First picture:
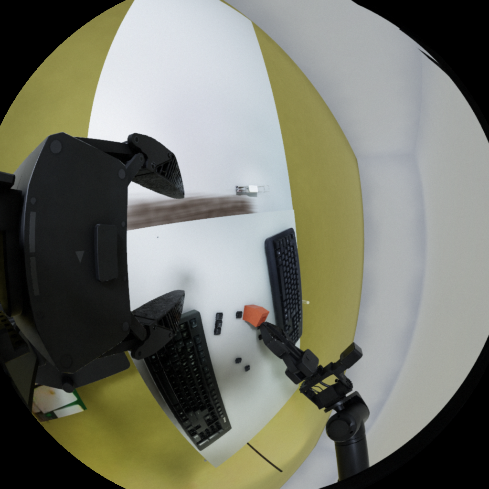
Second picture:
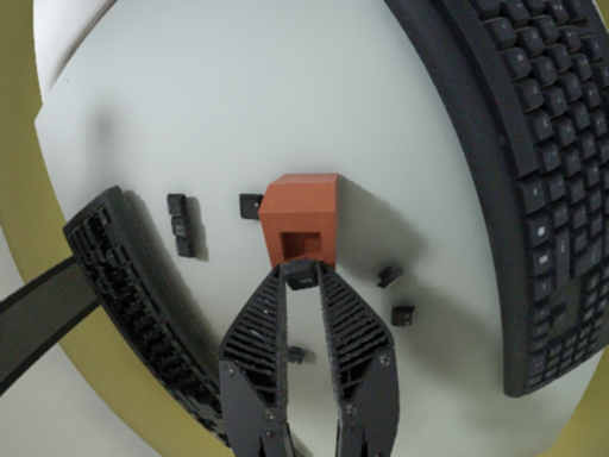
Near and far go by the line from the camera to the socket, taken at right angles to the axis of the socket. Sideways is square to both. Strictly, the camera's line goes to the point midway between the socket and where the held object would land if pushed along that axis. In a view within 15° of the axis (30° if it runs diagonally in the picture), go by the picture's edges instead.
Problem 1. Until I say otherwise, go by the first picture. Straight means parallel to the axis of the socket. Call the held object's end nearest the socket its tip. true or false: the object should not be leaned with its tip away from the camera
false

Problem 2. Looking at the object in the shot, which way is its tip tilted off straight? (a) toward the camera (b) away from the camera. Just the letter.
a

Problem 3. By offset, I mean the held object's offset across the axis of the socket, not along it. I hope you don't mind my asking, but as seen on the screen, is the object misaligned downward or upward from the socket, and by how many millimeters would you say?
Downward, 9.6 mm

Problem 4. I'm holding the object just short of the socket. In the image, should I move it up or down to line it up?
up

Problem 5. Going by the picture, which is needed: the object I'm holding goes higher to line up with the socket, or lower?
higher
